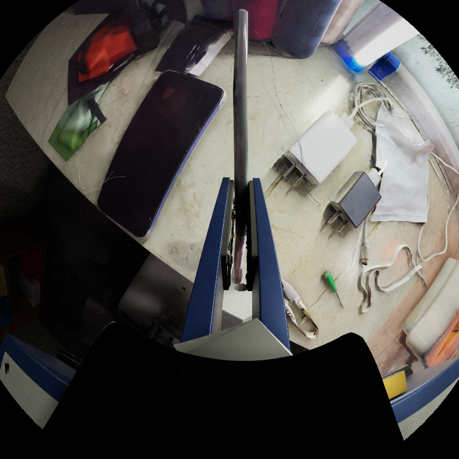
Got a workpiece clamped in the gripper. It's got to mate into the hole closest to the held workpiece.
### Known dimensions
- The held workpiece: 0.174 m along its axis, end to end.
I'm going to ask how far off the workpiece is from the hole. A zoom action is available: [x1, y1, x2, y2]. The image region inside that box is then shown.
[170, 210, 270, 310]
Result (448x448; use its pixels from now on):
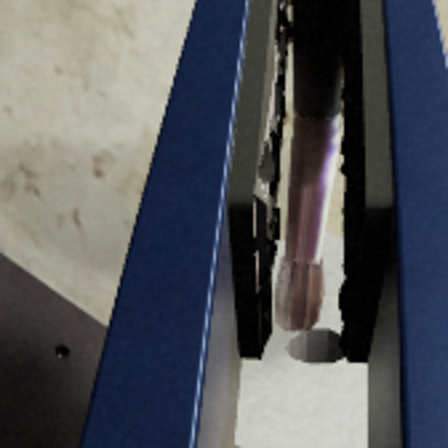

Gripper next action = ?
Tilt the workpiece's tail end 10° nearer to the camera, pivoting on its leading end. Shift the workpiece 4.1 mm to the right. Then slide it straight in.
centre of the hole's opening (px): (319,346)
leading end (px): (296,328)
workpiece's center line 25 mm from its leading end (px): (301,217)
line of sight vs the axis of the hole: 30°
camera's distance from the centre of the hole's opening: 14.8 cm
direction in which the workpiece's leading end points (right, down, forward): [-0.01, 0.85, 0.53]
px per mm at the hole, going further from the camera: 4.9
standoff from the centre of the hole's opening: 4.8 mm
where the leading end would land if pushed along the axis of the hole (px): (296,342)
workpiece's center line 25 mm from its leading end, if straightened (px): (298,239)
